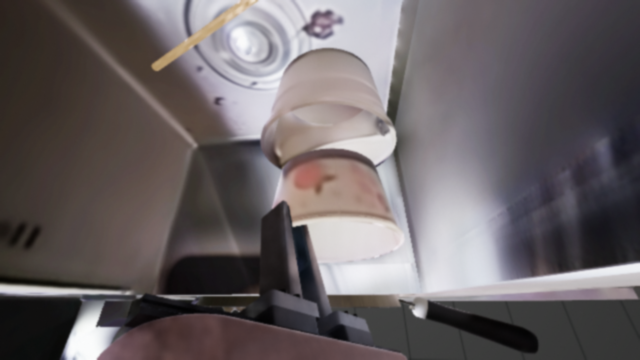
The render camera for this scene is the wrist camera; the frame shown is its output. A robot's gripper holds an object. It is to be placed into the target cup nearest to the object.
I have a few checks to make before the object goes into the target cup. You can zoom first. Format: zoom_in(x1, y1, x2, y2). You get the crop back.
zoom_in(190, 60, 440, 310)
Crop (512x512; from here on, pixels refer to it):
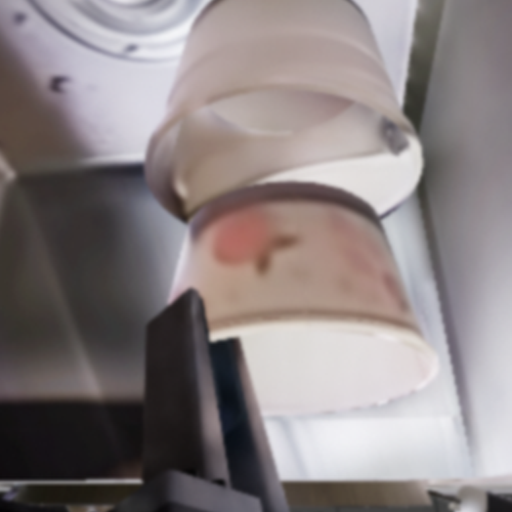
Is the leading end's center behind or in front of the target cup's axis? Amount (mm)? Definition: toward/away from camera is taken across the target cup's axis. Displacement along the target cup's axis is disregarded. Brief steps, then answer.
Leading end at (284, 242), target cup at (282, 183)
Gap along the axis ≈ 27.8 mm
Pushed straight in, it lands at (283, 192)
Its miss has a component of 9.0 px away from the viewer
Scale that way ≈ 1.14 px/mm
Offset = 9.0 / 1.14 = 7.9 mm
=> 7.9 mm behind
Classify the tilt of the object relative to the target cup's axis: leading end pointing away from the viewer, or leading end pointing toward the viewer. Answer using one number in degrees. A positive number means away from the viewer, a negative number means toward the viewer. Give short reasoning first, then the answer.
If it were straight, the object would be seen about 63° from end-on
It's seen about 58° from end-on
Its rear end leans 63 - 58 = 5° toward the viewer, so its leading end points away from the viewer
=> 5
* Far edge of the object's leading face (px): (285, 287)
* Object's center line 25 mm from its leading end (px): (286, 290)
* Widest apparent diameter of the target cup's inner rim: 263 px
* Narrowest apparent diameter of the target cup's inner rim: 152 px
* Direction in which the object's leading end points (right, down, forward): [-0.02, -0.85, 0.53]
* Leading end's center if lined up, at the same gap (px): (283, 234)
